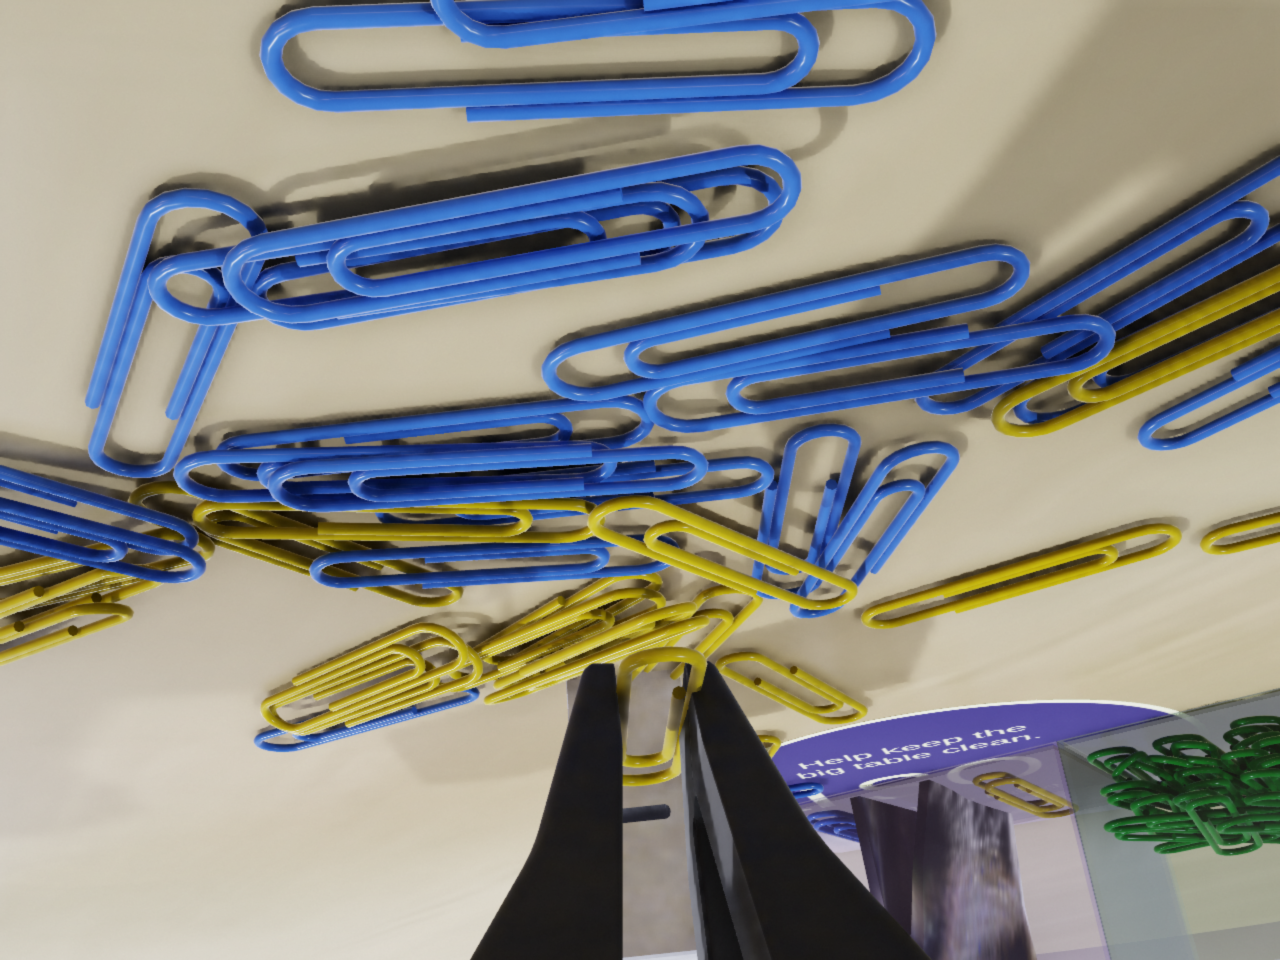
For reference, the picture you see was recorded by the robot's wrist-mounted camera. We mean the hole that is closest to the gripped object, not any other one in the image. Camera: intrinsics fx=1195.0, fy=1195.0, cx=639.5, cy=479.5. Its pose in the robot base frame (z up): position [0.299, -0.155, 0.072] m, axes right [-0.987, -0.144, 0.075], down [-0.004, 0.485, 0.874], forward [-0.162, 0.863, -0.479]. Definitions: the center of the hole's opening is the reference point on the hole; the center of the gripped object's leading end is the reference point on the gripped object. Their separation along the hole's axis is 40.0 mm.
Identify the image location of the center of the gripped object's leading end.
[640, 781]

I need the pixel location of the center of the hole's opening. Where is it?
[635, 814]

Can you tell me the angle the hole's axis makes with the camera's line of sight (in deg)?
13

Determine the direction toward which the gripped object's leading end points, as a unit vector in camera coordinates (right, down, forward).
[-0.03, 0.48, 0.88]

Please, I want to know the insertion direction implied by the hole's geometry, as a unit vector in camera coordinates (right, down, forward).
[0.05, 0.48, 0.88]

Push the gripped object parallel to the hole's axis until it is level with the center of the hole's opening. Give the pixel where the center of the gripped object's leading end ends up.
[653, 842]

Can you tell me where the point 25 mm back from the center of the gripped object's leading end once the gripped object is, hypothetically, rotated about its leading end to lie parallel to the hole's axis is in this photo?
[629, 727]

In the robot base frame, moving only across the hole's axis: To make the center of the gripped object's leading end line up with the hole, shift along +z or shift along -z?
-z

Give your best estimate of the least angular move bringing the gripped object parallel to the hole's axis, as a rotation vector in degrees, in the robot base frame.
[0, 0, 5]

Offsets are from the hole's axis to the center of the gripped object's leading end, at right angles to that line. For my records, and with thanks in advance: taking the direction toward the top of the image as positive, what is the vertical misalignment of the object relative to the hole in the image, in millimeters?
-4.7 mm

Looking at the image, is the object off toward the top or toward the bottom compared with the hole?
It's off toward the bottom of the image.

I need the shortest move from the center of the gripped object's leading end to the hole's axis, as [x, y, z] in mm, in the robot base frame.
[2.5, 0.5, -4.9]

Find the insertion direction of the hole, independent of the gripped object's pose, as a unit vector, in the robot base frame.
[-0.20, 0.98, 0.00]

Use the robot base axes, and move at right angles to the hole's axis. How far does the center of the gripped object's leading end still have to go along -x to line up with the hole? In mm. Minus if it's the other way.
-2.5

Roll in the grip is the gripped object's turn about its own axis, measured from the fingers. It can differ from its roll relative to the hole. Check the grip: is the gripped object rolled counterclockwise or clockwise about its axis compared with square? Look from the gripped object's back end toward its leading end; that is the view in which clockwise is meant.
counterclockwise

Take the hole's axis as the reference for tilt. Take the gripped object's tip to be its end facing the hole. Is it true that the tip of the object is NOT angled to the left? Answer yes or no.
no

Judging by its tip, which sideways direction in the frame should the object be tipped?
Right
